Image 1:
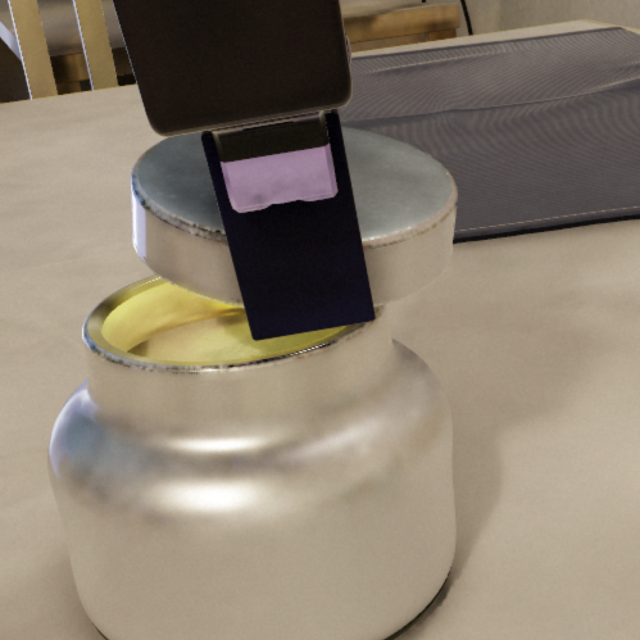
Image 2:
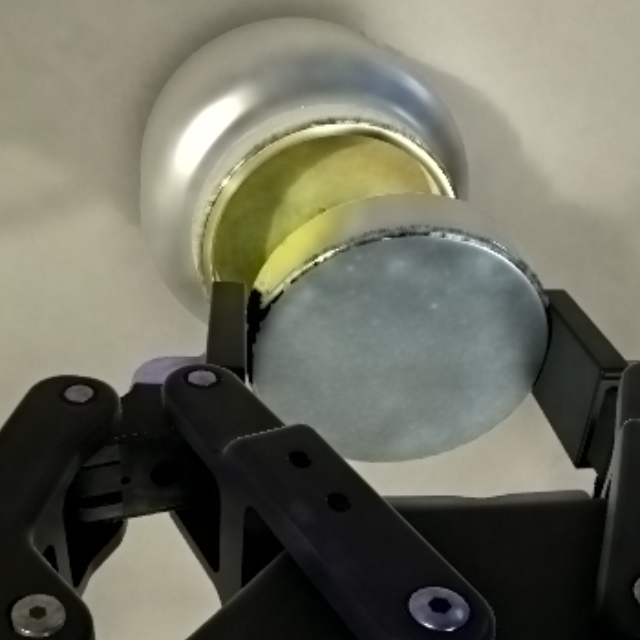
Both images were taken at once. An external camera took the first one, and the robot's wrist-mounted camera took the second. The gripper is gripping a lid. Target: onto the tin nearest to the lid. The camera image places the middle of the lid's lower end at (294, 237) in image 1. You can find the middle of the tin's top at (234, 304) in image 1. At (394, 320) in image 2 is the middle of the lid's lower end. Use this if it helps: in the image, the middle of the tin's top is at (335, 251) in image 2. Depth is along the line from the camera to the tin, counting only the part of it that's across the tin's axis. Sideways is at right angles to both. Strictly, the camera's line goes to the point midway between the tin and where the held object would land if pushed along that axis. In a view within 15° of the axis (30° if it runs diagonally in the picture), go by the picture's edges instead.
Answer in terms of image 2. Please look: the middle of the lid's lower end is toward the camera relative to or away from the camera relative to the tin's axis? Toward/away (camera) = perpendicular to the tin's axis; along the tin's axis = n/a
Away
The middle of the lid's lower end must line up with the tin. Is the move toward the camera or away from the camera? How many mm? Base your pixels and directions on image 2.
17.1 mm toward
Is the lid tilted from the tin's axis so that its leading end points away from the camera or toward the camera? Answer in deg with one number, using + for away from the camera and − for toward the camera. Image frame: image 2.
-3
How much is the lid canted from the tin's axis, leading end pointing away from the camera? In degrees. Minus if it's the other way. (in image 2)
-3
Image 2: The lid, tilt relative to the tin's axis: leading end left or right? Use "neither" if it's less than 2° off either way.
Right
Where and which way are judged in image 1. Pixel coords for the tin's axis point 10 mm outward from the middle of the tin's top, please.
(228, 255)
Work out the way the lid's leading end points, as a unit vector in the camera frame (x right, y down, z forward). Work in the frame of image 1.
[-0.07, 0.82, 0.57]
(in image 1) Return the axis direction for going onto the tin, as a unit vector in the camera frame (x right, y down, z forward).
[0.07, 0.89, 0.46]
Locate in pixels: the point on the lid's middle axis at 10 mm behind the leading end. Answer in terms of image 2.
(401, 351)
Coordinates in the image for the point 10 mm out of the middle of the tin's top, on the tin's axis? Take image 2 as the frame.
(346, 273)
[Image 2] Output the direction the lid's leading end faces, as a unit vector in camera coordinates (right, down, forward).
[0.02, -0.54, 0.84]
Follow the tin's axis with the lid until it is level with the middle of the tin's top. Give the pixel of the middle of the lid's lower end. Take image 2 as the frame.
(383, 301)
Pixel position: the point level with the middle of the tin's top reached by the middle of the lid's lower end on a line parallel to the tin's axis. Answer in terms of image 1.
(298, 277)
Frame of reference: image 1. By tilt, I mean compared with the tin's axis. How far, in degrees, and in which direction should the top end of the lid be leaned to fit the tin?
7° to the left
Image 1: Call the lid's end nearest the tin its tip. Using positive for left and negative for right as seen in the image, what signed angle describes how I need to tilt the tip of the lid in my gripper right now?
-7°
